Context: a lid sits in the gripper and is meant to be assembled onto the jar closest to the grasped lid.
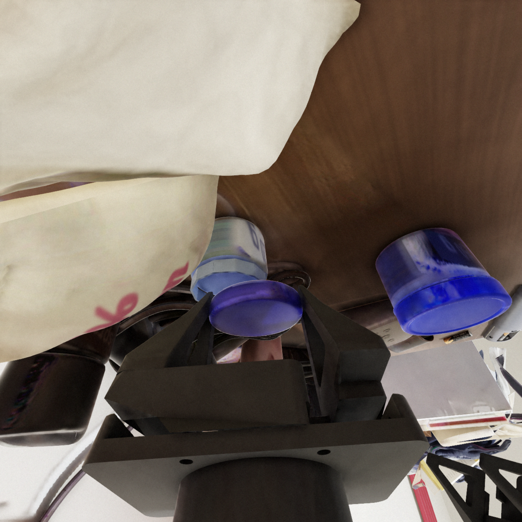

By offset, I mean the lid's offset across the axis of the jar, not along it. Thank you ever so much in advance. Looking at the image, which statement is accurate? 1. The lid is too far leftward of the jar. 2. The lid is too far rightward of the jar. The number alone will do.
2

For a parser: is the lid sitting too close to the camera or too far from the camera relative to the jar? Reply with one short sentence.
It is too close to the camera.
